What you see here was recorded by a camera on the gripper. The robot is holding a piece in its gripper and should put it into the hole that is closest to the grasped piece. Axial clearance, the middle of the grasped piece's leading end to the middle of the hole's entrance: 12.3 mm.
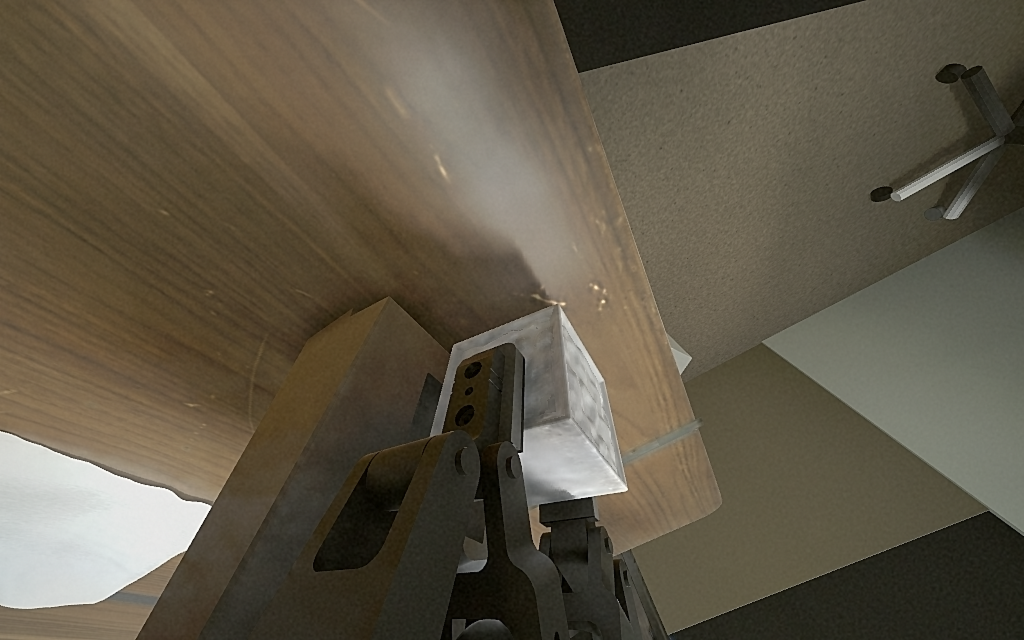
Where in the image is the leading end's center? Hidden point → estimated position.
(478, 424)

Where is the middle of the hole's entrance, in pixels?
(454, 455)

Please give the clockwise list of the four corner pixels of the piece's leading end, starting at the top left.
(452, 344), (512, 406), (506, 510), (422, 456)

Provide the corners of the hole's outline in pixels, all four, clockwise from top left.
(427, 371), (495, 429), (483, 544), (386, 500)

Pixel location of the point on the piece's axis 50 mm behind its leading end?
(588, 395)

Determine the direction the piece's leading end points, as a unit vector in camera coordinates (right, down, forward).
[-0.86, 0.34, 0.37]

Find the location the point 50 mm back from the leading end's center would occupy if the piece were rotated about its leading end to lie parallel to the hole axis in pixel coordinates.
(587, 395)

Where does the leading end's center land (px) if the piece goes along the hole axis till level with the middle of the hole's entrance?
(456, 430)

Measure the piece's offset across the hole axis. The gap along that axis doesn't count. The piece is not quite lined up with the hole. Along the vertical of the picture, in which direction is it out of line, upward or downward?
Upward

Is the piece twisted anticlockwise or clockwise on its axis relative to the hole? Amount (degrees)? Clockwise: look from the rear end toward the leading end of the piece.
Clockwise, 1 deg

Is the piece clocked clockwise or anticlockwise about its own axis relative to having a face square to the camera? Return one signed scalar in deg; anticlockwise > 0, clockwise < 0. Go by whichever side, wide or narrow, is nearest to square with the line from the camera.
-36

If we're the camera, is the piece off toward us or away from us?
away from us

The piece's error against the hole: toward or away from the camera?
Away

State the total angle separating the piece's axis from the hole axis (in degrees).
1 deg
